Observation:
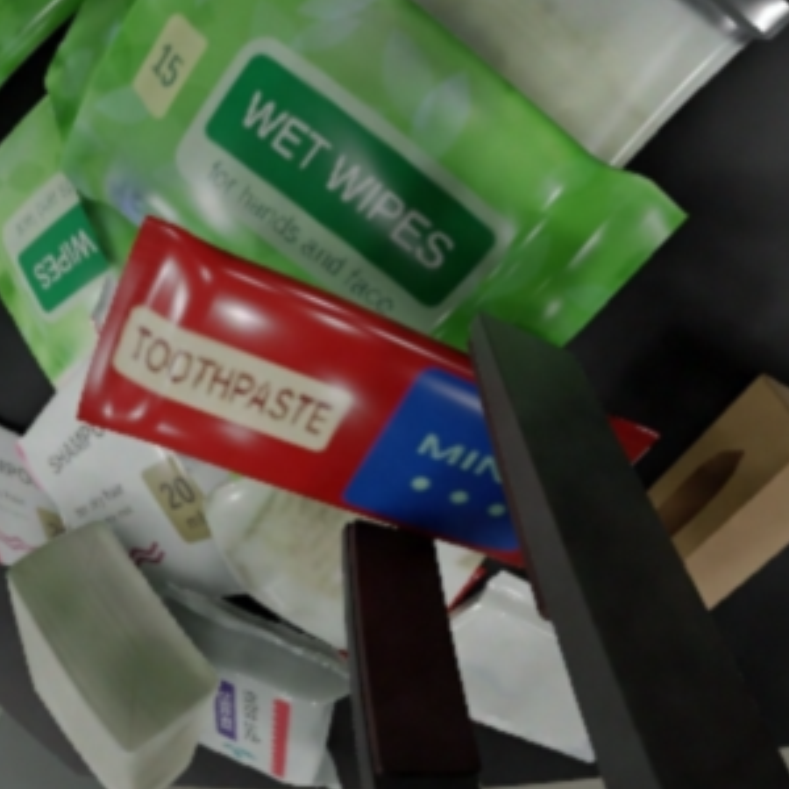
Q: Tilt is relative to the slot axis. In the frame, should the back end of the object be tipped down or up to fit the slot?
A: down
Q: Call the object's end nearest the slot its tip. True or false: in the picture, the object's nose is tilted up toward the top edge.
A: False
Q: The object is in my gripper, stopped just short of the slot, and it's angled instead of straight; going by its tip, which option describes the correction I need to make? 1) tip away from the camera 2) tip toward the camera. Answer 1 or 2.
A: 1
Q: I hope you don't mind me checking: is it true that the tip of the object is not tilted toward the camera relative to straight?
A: No
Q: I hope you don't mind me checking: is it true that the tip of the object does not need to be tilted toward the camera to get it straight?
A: Yes
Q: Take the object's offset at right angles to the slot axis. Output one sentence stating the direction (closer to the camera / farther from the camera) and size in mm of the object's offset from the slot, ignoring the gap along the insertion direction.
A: The object is 5.6 mm farther from the camera.
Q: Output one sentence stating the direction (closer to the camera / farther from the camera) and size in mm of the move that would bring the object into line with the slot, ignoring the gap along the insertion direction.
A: Move it 5.6 mm closer to the camera.
